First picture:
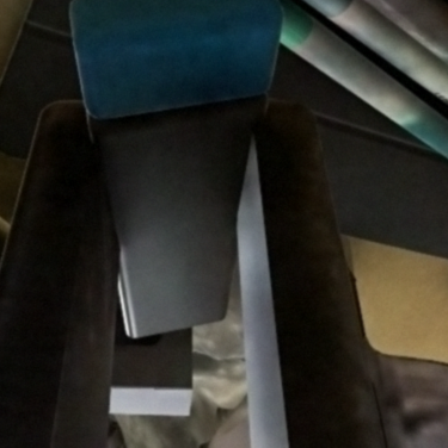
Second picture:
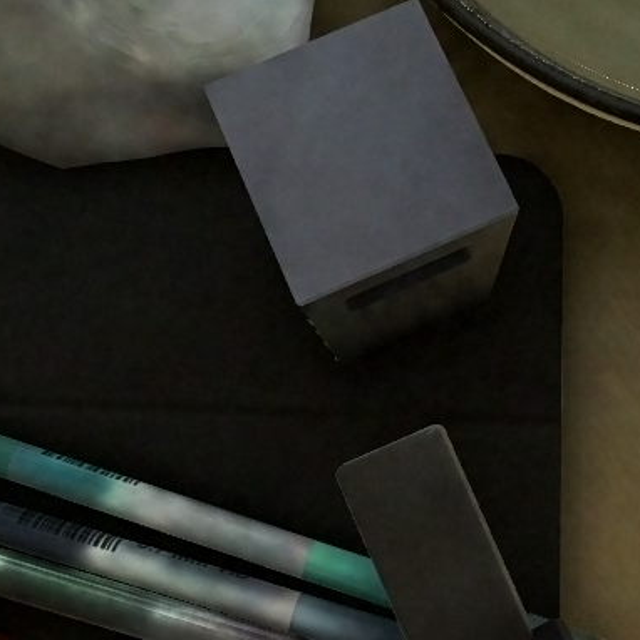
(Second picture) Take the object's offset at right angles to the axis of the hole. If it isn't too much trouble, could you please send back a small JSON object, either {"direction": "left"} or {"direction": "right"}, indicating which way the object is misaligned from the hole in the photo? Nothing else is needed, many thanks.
{"direction": "left"}

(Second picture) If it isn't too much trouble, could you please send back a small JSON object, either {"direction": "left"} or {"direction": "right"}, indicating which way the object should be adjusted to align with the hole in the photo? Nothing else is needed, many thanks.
{"direction": "right"}

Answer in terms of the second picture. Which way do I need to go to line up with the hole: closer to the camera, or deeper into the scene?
Deeper into the scene.

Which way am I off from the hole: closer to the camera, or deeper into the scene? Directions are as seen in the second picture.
Closer to the camera.

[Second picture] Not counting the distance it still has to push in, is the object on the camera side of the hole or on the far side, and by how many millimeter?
On the camera side, 6.3 mm.

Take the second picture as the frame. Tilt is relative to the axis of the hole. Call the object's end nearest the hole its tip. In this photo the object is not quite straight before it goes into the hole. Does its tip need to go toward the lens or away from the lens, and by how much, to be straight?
Away from the lens, 5°

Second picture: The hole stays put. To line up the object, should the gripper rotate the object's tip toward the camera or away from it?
Rotate the tip 5° away from the camera.
